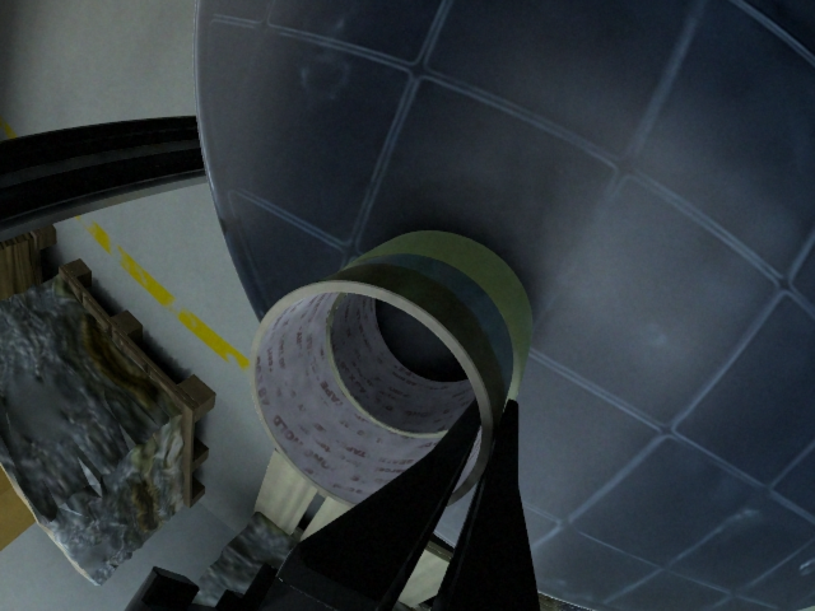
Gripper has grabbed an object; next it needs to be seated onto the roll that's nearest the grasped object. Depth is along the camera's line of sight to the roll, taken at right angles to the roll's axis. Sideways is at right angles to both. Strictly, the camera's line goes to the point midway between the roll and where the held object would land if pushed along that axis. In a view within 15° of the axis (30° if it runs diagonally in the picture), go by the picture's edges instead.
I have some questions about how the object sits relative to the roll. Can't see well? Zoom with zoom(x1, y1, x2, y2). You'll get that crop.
zoom(260, 120, 630, 490)
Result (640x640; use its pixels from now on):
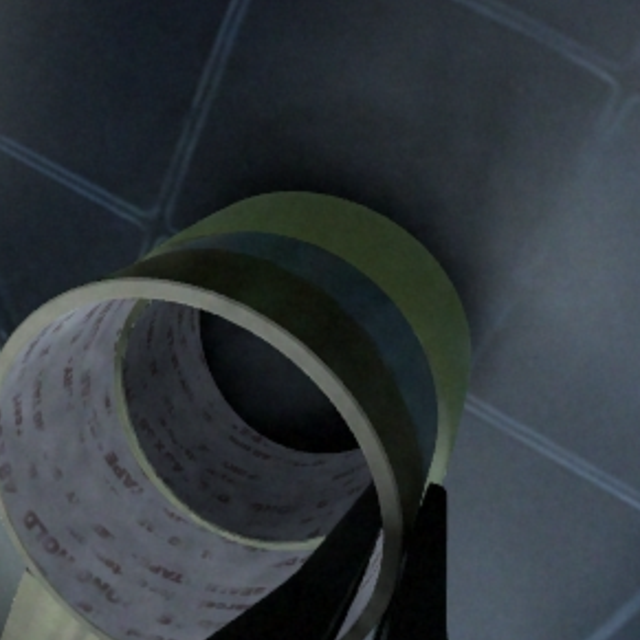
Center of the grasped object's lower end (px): (257, 410)
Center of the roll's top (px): (253, 423)
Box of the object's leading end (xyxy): [104, 231, 438, 559]
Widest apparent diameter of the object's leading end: 353 px
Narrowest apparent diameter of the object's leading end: 307 px
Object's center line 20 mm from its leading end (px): (225, 445)
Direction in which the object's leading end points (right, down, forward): [0.35, -0.27, 0.90]
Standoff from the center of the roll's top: 5 mm
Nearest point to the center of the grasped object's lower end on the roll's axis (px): (245, 433)
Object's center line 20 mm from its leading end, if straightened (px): (223, 454)
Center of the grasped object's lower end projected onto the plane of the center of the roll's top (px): (265, 399)
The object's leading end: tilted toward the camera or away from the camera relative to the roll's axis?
Away
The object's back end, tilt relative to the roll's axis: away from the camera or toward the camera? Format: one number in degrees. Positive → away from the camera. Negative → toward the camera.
-6
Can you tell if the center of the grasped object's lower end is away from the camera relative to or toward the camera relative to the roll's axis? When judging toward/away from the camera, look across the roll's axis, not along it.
Toward
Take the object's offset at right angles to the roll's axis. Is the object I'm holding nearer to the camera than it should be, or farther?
It's nearer than it should be.
